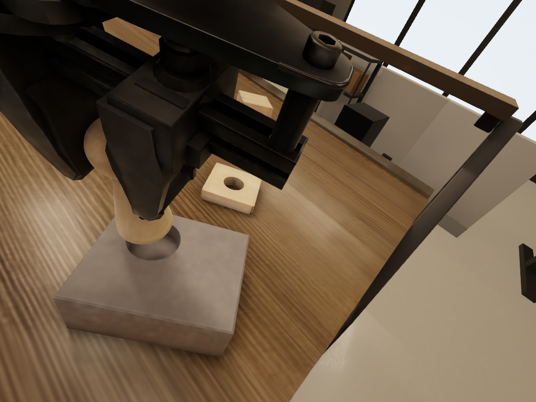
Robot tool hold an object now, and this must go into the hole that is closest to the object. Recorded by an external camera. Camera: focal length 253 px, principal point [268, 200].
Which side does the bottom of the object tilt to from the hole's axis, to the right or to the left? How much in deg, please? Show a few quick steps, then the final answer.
Bottom at [145, 220]
10 mm back along its center line: [142, 210]
If it were straight, that would be at [145, 205]
The difference has a component of 3.0 px to the left
At about 2.49 px/mm, that's 3.0 / 2.49 = 1.2 mm
Its upper end leans asin(1.2 / 10) = 7° that way, so its bottom points to the right
So: Right, 7 deg
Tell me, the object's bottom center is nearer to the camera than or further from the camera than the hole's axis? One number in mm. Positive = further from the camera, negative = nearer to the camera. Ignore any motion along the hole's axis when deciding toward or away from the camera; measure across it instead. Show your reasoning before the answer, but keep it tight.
Bottom at [145, 220], hole at [154, 238]
Gap along the axis ≈ 16.6 mm
Pushed straight in, it lands at [145, 241]
Its miss has a component of 2.6 px nearer to the camera
Scale that way ≈ 1.54 px/mm
Offset = 2.6 / 1.54 = 1.7 mm
So: -1.7
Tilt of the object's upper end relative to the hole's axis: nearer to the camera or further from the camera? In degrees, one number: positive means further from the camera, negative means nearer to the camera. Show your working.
If it were straight, the object would be seen about 42° from end-on
It's seen about 28° from end-on
Its upper end leans 42 - 28 = 14° nearer to the camera, so its bottom points further from the camera
So: -14
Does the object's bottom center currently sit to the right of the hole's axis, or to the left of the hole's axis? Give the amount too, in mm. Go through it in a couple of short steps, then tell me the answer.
Bottom at [145, 220], hole at [154, 238]
Gap along the axis ≈ 16.6 mm
Pushed straight in, it lands at [145, 241]
Its miss has a component of 8.9 px to the left
Scale that way ≈ 2.11 px/mm
Offset = 8.9 / 2.11 = 4.2 mm
So: Left, 4.2 mm
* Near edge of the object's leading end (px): [145, 244]
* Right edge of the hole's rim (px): [180, 238]
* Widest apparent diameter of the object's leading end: 57 px
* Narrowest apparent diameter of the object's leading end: 45 px
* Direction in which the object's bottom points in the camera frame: [-0.26, 0.52, 0.81]
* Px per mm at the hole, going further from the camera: 1.5
